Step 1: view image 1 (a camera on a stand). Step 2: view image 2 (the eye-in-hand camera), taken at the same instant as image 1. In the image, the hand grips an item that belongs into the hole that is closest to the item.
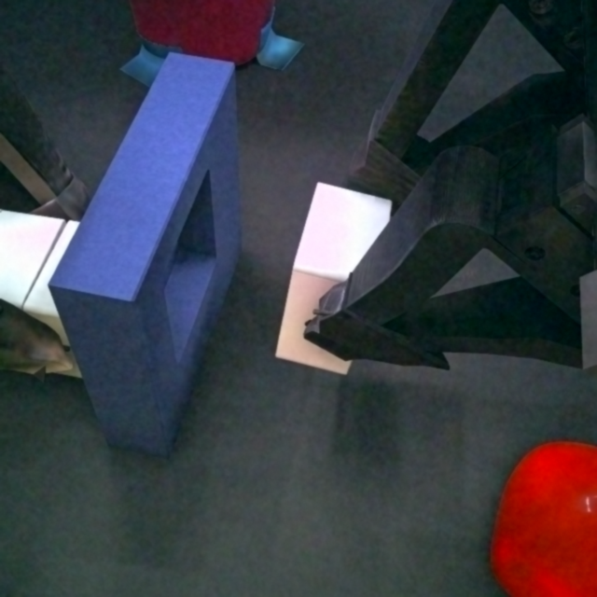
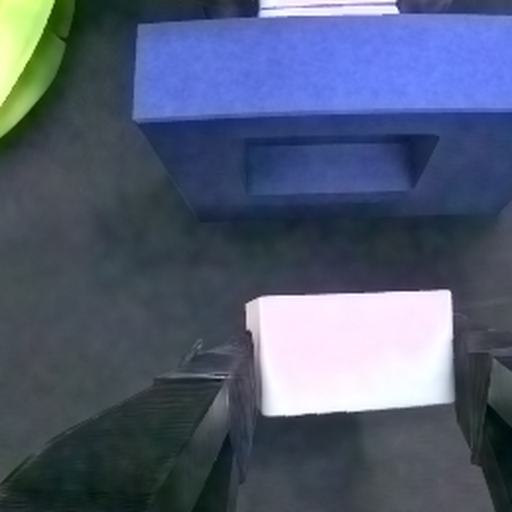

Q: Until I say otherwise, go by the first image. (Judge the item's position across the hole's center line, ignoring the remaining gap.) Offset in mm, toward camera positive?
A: 7 mm

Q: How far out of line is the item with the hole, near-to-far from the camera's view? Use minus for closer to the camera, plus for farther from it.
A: -7 mm

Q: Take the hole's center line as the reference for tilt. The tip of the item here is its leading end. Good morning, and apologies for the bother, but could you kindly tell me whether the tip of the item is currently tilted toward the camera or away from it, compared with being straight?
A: Toward

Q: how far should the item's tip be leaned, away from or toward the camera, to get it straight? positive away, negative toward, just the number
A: +4°

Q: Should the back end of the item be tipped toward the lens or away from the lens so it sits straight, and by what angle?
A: Toward the lens, 4°

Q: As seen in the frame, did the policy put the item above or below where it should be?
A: Above

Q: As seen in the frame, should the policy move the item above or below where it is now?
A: Below

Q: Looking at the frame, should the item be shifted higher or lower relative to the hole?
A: Lower

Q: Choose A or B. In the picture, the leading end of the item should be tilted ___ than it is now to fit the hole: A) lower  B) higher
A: A

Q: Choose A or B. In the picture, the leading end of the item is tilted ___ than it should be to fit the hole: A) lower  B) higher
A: B

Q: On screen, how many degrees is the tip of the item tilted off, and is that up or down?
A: 3°, up
